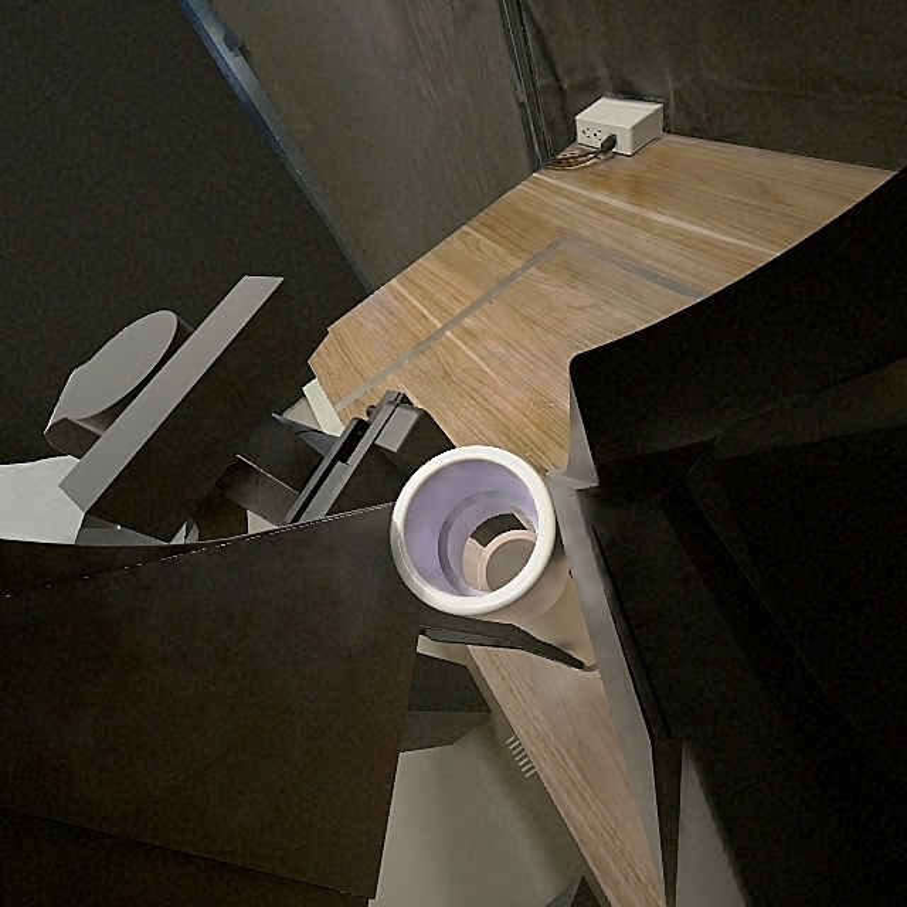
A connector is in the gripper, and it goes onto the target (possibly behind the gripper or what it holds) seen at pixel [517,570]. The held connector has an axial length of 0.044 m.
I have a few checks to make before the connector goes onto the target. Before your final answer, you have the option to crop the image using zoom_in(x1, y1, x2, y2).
zoom_in(360, 410, 600, 650)
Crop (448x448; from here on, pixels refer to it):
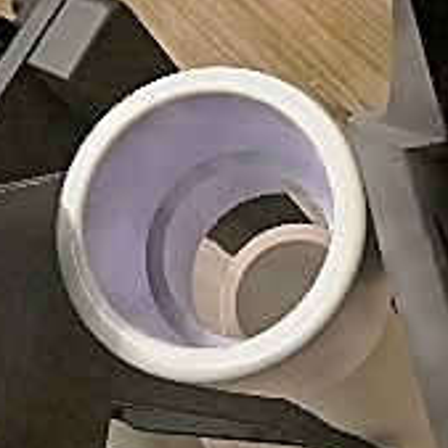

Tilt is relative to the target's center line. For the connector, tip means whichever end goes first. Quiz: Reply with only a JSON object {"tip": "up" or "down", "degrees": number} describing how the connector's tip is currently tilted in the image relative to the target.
{"tip": "up", "degrees": 8}

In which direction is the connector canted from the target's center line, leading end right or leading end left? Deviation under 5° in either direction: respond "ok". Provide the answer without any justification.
ok

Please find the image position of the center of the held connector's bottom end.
x=278, y=280

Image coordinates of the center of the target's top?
x=295, y=299

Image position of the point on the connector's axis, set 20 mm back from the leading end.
x=250, y=254

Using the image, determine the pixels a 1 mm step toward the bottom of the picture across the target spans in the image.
6.0

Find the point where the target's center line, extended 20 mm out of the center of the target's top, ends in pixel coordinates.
x=261, y=261

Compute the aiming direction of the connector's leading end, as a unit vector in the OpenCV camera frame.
[0.30, 0.39, 0.87]

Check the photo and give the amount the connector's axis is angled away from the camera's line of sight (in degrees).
14°

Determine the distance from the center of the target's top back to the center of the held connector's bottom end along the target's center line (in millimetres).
11.4 mm

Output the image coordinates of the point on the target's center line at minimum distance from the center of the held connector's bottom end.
x=276, y=279

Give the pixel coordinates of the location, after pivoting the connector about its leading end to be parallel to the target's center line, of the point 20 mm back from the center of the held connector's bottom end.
x=239, y=235

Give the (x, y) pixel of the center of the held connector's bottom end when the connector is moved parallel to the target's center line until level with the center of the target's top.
x=296, y=300

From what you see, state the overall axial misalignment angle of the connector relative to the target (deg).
9°
